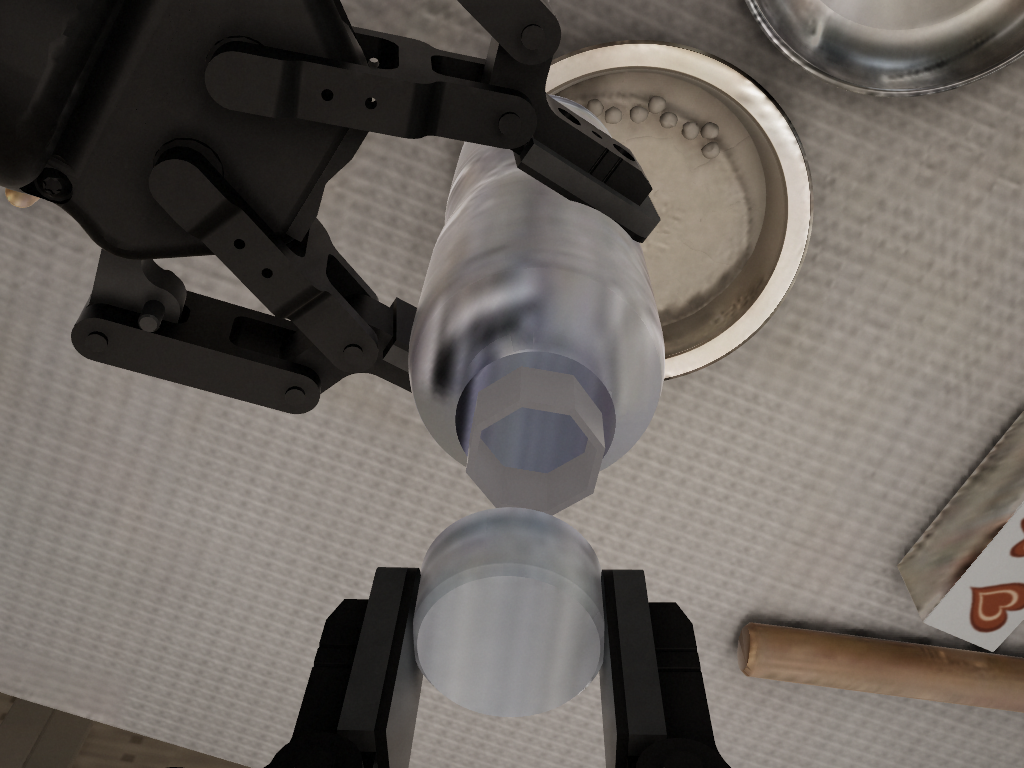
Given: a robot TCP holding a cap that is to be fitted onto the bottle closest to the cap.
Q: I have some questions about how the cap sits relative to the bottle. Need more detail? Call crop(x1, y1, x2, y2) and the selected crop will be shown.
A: crop(310, 250, 770, 710)
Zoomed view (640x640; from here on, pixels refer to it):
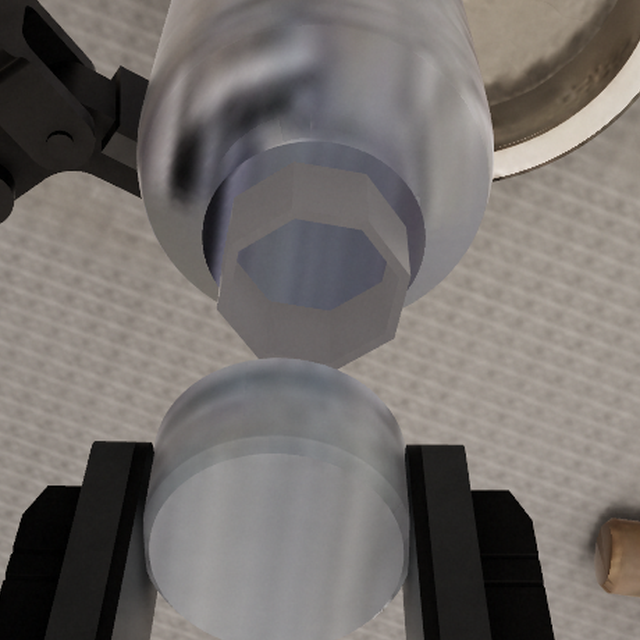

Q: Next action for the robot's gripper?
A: Move the cap 3.2 mm right and 11.7 mm to the near side. Then slide it straight on.
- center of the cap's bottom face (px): [280, 463]
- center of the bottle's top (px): [312, 292]
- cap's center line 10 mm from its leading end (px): [277, 517]
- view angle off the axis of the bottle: 33°
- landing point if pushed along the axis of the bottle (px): [285, 364]
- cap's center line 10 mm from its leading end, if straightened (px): [277, 517]
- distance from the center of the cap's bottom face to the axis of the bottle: 12.1 mm
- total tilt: 1°
